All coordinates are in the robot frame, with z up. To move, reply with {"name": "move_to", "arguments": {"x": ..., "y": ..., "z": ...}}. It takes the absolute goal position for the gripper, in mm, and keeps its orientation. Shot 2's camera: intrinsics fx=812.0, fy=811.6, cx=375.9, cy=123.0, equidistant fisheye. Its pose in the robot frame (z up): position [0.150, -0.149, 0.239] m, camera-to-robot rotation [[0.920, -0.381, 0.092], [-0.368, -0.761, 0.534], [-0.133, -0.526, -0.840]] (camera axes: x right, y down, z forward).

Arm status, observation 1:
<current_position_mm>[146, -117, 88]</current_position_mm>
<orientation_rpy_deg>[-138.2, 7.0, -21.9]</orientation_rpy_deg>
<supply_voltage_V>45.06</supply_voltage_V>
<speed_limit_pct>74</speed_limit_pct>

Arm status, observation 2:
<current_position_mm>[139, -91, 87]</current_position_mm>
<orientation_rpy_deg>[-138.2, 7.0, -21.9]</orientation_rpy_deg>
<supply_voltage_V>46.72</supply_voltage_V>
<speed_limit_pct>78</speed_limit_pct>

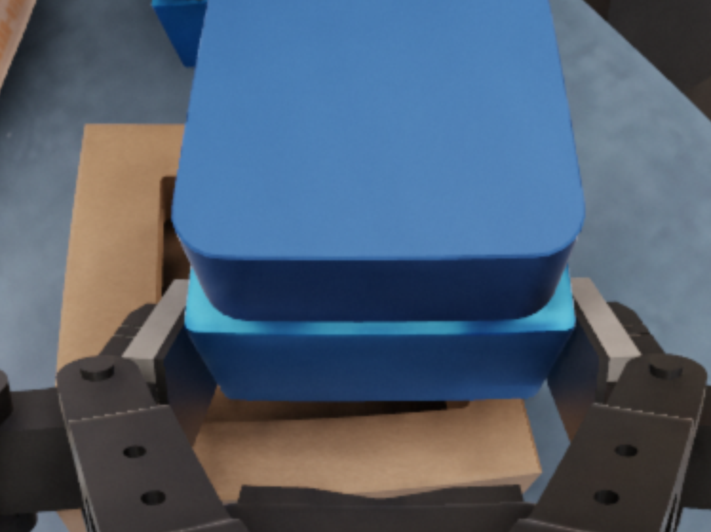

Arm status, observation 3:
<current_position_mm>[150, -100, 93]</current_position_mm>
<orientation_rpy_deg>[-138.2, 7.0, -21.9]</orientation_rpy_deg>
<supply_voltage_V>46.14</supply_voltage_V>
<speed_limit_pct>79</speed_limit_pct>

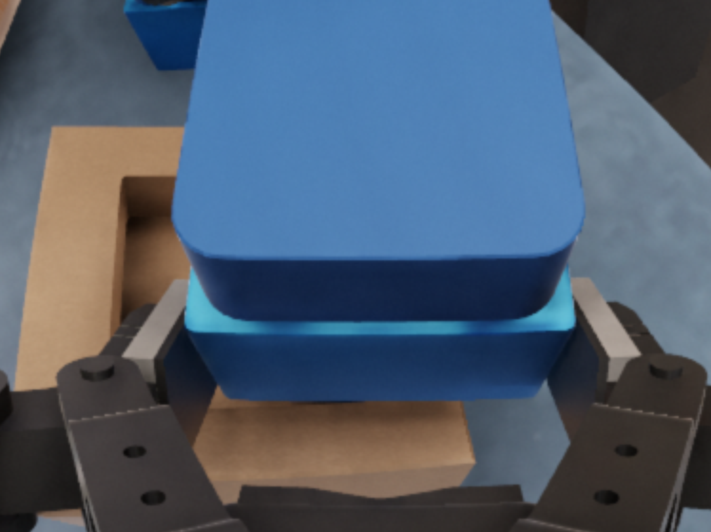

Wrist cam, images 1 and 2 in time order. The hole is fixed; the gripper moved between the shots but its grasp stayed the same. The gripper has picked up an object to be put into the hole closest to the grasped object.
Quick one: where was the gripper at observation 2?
[139, -91, 87]
